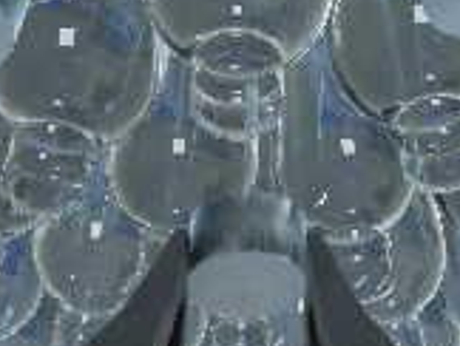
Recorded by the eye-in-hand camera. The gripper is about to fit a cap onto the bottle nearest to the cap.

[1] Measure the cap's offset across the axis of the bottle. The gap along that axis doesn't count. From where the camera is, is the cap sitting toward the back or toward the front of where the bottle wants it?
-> back

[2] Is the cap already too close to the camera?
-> No

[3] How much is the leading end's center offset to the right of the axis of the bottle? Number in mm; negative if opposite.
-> 3.6

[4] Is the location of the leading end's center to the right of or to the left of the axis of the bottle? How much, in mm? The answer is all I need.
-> 3.6 mm right
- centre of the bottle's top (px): (235, 109)
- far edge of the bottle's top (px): (235, 141)
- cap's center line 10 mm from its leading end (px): (247, 261)
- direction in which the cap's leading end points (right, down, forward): [-0.02, -0.71, 0.71]
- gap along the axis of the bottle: 31.3 mm
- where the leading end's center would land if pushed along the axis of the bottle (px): (249, 132)
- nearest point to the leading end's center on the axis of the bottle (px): (233, 203)
